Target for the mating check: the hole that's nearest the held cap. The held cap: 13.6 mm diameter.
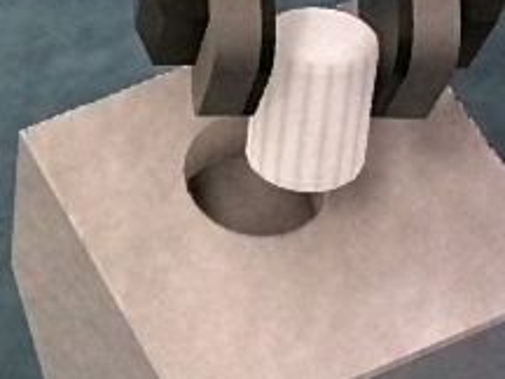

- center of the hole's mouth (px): (257, 173)
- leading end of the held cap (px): (303, 166)
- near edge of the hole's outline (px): (240, 234)
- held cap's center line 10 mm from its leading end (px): (312, 93)
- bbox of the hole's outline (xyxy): [184, 112, 330, 236]
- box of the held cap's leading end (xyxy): [245, 136, 361, 197]
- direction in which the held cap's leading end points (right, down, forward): [0.03, 0.83, 0.55]
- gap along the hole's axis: 13 mm
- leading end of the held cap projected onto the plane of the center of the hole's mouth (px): (288, 221)
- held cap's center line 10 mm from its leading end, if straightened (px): (316, 121)

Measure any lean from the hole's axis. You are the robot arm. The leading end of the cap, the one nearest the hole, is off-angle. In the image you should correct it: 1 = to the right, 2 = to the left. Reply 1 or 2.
2

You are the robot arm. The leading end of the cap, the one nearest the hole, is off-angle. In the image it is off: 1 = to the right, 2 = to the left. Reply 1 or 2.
1

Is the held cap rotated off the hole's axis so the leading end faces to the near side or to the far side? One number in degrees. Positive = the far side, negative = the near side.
-26

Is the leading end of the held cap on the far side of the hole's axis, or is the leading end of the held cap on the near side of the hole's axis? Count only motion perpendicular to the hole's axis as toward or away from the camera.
near side

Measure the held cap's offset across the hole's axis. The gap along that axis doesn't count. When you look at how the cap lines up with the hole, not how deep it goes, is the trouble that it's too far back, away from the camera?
No
